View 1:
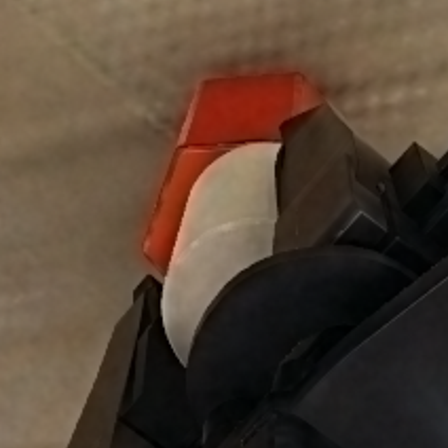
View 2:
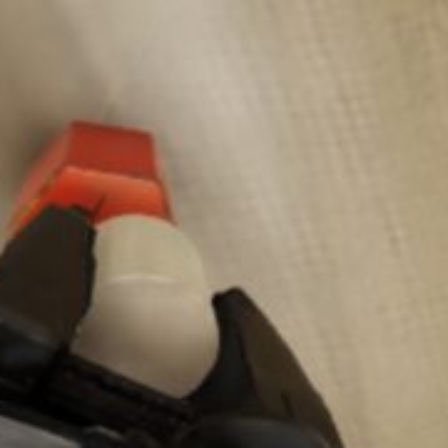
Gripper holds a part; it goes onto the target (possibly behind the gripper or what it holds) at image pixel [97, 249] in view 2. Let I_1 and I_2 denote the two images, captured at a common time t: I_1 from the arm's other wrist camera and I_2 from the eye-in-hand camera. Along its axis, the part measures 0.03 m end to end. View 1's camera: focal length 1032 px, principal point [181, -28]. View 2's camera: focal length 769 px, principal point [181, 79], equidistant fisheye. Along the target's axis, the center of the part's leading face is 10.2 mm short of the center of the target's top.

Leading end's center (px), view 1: [271, 223]
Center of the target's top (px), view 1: [255, 238]
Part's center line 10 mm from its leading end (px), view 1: [269, 251]
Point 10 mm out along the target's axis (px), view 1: [252, 264]
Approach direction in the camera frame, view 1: [0.13, -0.20, 0.97]
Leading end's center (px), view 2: [134, 276]
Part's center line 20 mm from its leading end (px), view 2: [137, 320]
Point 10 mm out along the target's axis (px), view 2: [96, 267]
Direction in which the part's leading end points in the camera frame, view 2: [-0.09, -0.20, 0.98]
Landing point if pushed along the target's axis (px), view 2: [133, 256]
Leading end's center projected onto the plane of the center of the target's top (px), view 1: [273, 198]
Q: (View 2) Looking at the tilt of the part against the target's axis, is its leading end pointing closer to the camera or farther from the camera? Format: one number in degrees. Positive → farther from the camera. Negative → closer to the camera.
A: -0.5
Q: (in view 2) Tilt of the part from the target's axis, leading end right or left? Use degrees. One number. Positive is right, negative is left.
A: -0.1
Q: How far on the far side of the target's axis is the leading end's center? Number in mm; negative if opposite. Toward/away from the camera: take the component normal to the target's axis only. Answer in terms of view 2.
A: 2.0
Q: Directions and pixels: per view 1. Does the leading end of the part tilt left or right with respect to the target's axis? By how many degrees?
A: 0.5 degrees left
